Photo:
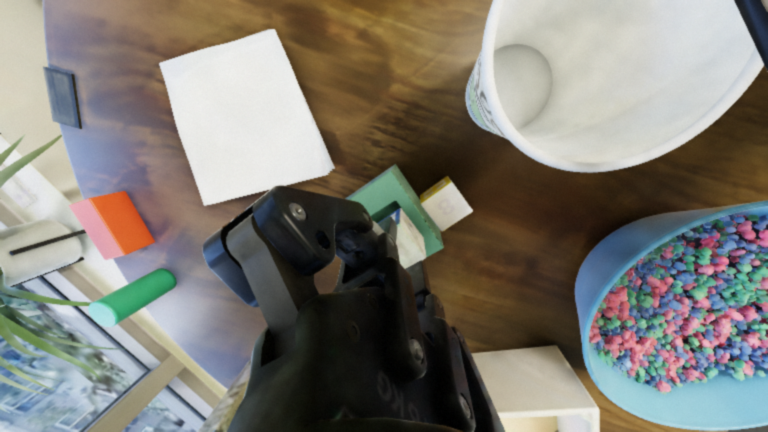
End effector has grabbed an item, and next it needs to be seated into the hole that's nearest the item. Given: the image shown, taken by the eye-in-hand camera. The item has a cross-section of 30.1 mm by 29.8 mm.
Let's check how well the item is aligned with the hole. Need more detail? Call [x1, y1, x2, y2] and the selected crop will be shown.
[320, 150, 470, 300]
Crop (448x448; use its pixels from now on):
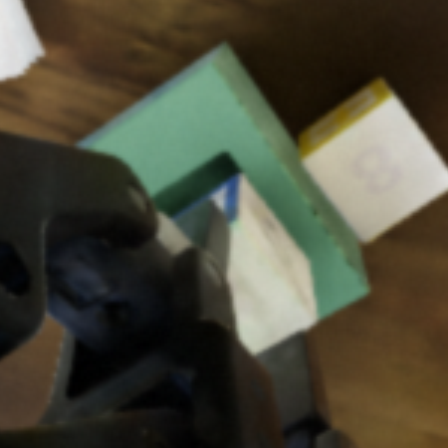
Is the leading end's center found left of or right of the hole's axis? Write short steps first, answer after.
Leading end at (228, 247), hole at (208, 239)
Gap along the axis ≈ 3.2 mm
Pushed straight in, it lands at (229, 243)
Its miss has a component of 20.7 px right
Scale that way ≈ 3.87 px/mm
Offset = 20.7 / 3.87 = 5.3 mm
Answer: right
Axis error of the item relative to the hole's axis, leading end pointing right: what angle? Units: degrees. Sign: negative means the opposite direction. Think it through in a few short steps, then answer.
Leading end at (228, 247)
10 mm back along its center line: (226, 264)
If it were straight, that would be at (224, 263)
The difference has a component of 1.6 px right
At about 4.14 px/mm, that's 1.6 / 4.14 = 0.4 mm
Its rear end leans asin(0.4 / 10) = 2° that way, so its leading end points left
Answer: -2
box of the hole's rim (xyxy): [115, 148, 303, 322]
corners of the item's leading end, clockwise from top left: (146, 234), (240, 169), (310, 261), (216, 319)
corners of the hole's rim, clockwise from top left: (115, 219), (226, 148), (303, 259), (192, 322)
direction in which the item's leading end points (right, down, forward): [0.09, -0.34, 0.94]
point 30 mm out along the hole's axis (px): (195, 289)
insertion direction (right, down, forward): [0.12, -0.31, 0.94]
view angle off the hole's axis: 22°
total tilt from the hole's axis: 3°
